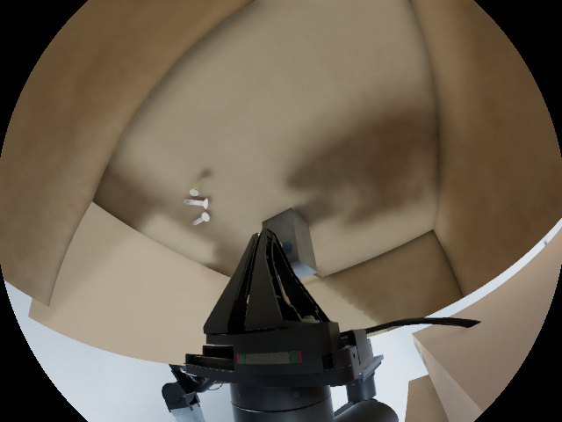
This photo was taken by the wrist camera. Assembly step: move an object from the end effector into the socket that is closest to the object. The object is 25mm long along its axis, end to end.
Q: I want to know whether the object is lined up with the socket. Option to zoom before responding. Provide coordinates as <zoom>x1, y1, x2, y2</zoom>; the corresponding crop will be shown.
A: <zoom>220, 200, 320, 300</zoom>
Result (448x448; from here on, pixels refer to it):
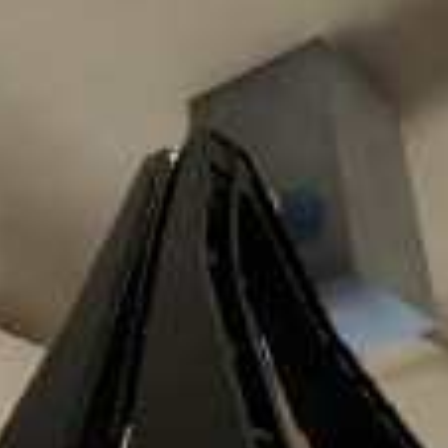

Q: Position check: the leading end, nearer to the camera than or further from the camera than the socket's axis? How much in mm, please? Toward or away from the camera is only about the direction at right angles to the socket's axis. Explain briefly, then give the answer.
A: Leading end at (257,212), socket at (294,216)
Gap along the axis ≈ 13.0 mm
Pushed straight in, it lands at (295,237)
Its miss has a component of 13.0 px nearer to the camera
Scale that way ≈ 3.94 px/mm
Offset = 13.0 / 3.94 = 3.3 mm
=> 3.3 mm nearer

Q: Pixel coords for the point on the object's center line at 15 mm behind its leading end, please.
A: (208,179)

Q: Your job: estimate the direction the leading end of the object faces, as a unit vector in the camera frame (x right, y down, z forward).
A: [0.53, 0.50, 0.69]

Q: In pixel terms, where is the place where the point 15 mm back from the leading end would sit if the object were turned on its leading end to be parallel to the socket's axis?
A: (206,178)

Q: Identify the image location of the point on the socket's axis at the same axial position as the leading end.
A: (256,190)
